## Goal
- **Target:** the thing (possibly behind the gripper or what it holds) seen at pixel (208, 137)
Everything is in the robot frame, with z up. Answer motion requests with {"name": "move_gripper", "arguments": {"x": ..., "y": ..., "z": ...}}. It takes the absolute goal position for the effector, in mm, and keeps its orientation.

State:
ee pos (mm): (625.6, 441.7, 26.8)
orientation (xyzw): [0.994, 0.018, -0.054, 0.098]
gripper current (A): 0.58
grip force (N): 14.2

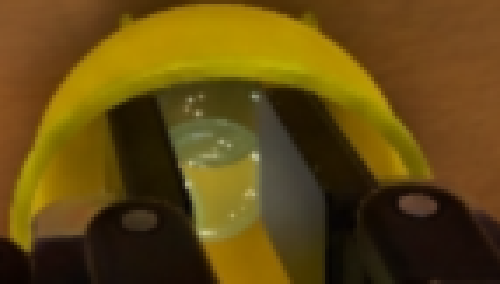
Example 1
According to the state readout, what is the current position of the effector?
(625.6, 441.7, 26.8)

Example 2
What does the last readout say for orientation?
[0.994, 0.018, -0.054, 0.098]
